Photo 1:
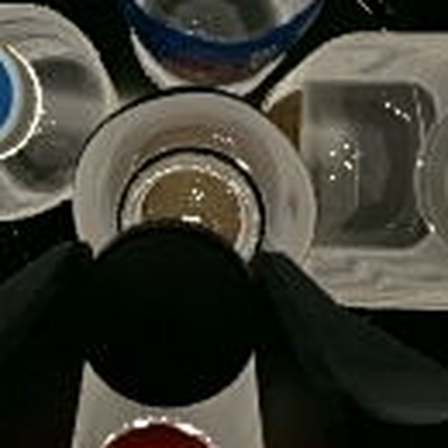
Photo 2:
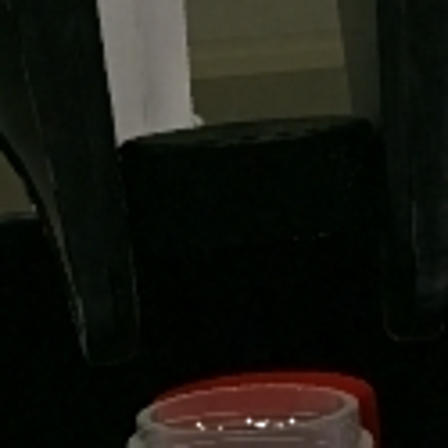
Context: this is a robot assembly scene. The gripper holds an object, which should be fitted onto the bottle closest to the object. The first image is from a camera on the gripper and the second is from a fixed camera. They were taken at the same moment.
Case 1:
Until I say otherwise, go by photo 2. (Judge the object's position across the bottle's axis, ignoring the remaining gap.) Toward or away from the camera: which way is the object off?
Away from the camera
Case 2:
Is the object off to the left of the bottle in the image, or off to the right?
It's off to the right.
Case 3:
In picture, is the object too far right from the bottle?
Yes
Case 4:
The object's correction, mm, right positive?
-2.3 mm
